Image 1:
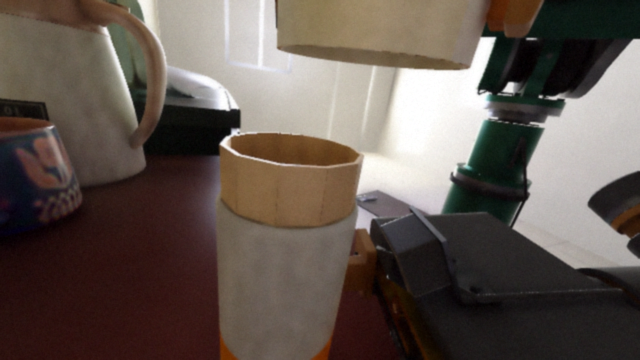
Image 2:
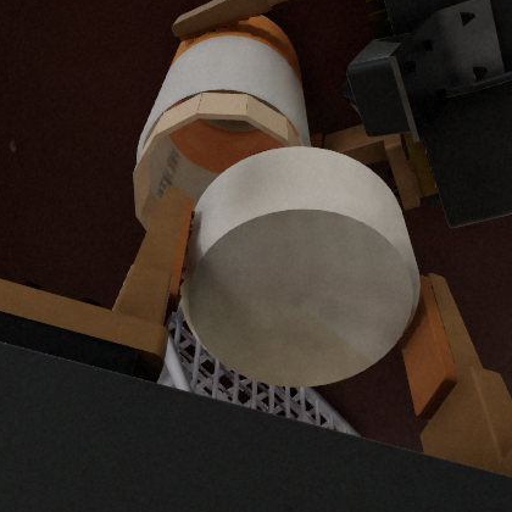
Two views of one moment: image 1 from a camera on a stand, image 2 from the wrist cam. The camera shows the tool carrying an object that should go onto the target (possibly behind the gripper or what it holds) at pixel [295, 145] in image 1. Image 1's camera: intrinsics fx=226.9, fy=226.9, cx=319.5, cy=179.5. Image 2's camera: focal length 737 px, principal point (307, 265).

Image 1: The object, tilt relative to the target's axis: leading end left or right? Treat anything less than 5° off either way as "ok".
ok
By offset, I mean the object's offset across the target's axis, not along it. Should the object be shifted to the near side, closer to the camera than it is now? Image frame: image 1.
No
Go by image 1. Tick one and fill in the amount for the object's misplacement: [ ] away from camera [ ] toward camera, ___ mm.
Toward camera, 4 mm
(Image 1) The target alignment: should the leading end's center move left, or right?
Left
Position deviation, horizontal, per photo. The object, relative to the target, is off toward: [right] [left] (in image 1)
Right
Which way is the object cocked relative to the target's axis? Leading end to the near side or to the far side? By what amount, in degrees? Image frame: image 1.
Far side, 5°
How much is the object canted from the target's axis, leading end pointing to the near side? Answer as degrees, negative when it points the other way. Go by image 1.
-5
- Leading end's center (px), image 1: (368, 60)
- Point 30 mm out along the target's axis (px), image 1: (304, 47)
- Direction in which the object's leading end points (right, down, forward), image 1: [-0.10, 0.90, 0.42]
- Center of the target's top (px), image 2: (221, 197)
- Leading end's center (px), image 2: (297, 245)
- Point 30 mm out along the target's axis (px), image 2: (214, 251)
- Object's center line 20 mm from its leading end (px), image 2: (300, 296)
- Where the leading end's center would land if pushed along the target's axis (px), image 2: (294, 195)
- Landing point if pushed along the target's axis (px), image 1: (350, 155)
